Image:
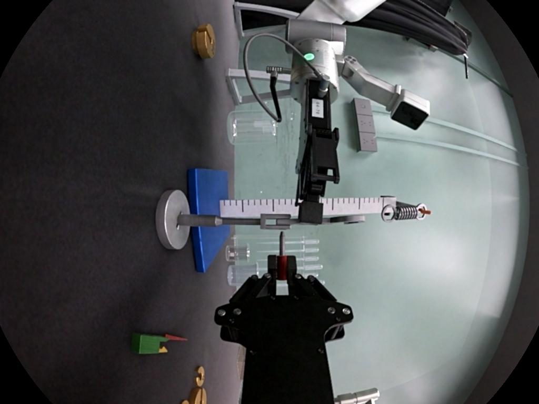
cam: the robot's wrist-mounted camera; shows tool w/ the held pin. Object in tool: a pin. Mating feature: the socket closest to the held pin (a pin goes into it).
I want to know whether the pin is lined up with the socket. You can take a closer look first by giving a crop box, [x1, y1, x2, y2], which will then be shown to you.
[220, 190, 320, 290]
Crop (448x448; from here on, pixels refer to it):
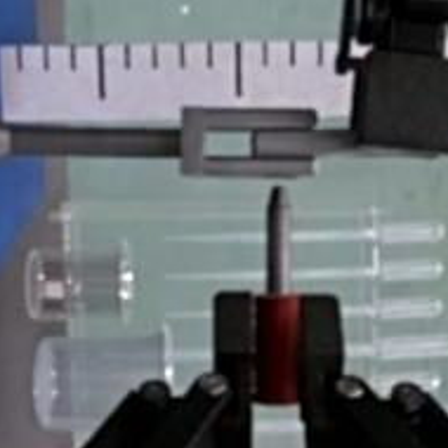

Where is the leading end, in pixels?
(278, 186)

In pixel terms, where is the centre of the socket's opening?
(279, 176)

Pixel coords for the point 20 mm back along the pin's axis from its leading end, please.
(278, 285)

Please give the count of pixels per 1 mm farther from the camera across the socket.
0.3

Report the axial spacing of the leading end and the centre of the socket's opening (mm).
1.5

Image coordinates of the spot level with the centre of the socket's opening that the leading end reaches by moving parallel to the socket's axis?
(278, 178)

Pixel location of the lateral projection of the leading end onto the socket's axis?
(279, 184)
